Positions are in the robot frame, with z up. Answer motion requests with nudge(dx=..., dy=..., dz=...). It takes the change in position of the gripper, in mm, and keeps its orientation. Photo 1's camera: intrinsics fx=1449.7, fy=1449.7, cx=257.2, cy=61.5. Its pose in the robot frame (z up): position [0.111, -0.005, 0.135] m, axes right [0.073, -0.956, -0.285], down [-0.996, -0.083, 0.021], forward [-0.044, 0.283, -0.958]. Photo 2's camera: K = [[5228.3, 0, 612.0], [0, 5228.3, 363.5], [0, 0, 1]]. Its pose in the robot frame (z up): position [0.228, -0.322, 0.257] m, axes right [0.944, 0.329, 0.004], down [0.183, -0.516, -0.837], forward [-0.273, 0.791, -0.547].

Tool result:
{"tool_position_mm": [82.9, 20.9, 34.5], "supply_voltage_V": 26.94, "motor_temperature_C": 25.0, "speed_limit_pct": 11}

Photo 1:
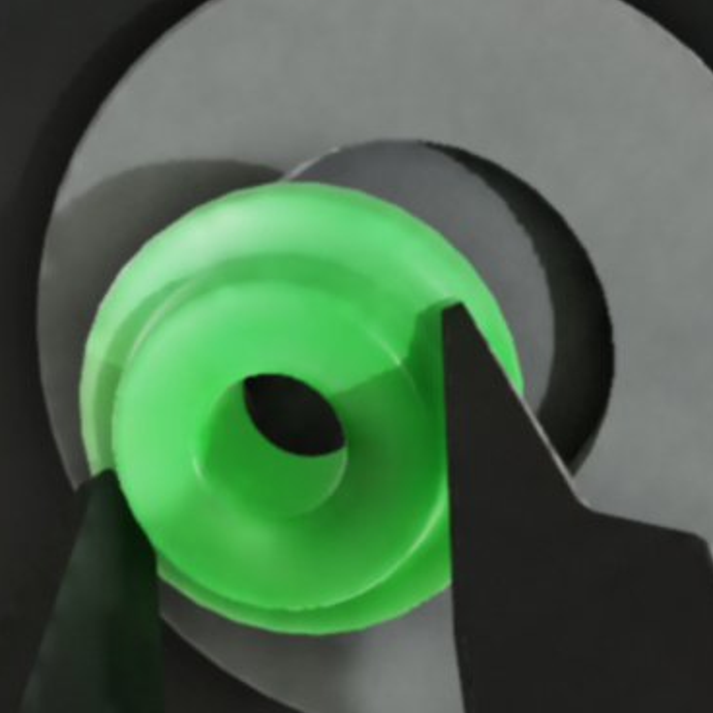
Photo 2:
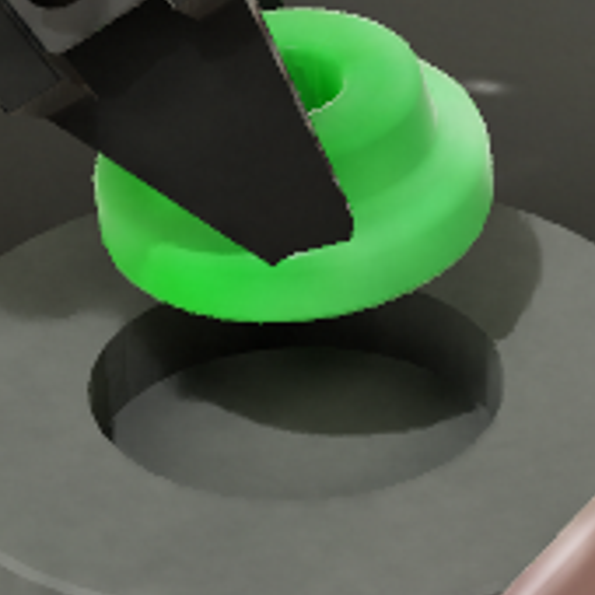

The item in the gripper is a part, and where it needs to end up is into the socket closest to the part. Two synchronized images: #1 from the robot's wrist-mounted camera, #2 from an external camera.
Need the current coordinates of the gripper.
[82.9, 20.9, 34.5]
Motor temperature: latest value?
25.0 C
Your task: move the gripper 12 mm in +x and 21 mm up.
nudge(dx=12.0, dy=0.0, dz=21.0)
